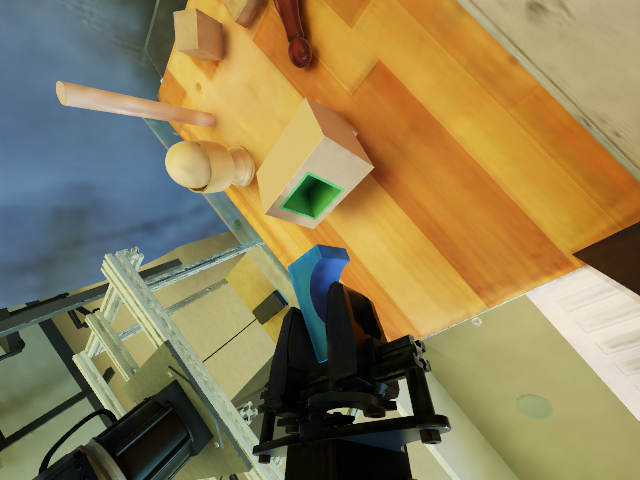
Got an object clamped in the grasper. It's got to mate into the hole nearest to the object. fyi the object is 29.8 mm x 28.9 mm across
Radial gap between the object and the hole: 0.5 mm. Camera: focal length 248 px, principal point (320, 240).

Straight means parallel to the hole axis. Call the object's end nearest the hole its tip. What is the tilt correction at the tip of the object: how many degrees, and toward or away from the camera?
9° away from the camera

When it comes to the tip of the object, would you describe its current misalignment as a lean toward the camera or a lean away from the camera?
Toward

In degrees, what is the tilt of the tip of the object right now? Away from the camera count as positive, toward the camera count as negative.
-9°

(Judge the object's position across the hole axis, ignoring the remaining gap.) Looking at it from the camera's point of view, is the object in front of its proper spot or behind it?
behind

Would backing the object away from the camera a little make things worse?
Yes

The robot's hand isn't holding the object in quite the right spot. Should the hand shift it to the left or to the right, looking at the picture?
It should shift it to the right.

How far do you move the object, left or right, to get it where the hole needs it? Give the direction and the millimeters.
9.3 mm right

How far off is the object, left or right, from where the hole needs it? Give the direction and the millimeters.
9.3 mm left

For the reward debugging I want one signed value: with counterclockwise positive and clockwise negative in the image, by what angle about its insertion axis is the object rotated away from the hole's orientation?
-4°

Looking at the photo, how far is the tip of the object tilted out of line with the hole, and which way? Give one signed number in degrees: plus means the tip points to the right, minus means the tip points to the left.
-3°
